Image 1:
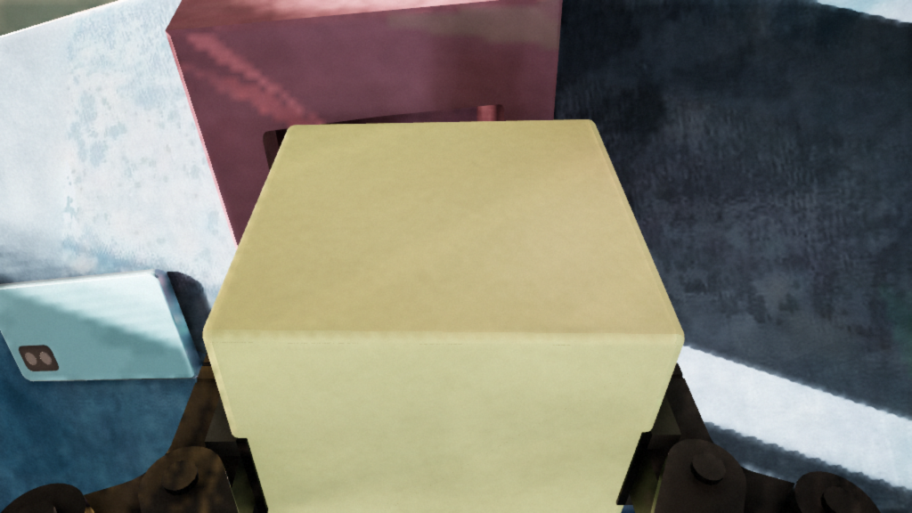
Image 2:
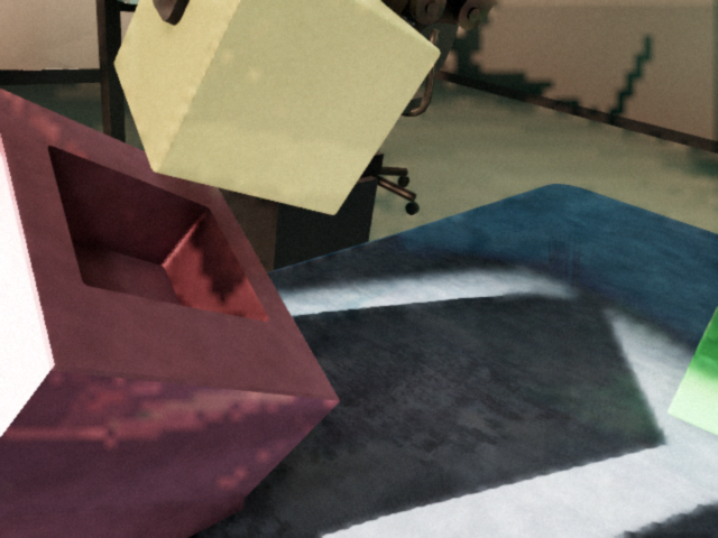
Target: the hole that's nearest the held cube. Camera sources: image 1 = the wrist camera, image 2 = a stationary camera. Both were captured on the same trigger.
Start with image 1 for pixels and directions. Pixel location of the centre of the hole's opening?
(394,220)

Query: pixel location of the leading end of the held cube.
(438,244)

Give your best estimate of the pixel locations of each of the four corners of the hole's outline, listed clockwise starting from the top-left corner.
(253,131), (504,101), (500,286), (302,319)

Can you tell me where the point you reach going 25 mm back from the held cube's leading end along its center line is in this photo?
(440,307)

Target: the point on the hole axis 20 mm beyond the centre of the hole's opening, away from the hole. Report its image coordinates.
(402,256)

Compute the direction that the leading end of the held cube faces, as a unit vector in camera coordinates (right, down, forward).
[-0.04, -0.62, 0.79]

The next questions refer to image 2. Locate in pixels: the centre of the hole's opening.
(160,236)

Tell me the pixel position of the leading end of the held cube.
(223,142)

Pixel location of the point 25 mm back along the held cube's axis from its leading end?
(254,84)

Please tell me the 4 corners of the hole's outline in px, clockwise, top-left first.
(40,140), (208,206), (273,327), (83,284)

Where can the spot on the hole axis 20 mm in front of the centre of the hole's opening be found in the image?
(191,195)

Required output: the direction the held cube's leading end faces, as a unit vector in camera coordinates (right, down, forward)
[-0.53, 0.74, 0.41]

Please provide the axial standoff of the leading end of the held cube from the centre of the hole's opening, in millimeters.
37.7

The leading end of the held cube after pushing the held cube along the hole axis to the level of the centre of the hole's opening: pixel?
(168,217)

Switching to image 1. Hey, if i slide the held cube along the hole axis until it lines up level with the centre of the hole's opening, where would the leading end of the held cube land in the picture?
(416,175)

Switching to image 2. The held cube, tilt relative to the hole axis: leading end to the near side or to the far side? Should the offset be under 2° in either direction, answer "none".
far side

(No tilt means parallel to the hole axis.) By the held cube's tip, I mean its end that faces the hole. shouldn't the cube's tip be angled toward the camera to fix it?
yes

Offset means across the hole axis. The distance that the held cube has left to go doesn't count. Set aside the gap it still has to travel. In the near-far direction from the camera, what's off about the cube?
It's too far from the camera.

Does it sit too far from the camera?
Yes.

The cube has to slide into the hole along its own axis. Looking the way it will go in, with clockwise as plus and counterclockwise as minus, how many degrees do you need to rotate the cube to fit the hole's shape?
-3°

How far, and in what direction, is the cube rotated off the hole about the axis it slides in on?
3 degrees clockwise

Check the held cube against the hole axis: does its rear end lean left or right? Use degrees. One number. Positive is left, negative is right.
8

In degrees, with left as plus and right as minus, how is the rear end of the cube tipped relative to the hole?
+8°

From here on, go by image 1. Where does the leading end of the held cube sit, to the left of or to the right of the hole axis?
right

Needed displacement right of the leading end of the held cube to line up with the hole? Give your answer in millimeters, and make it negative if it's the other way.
-10.9
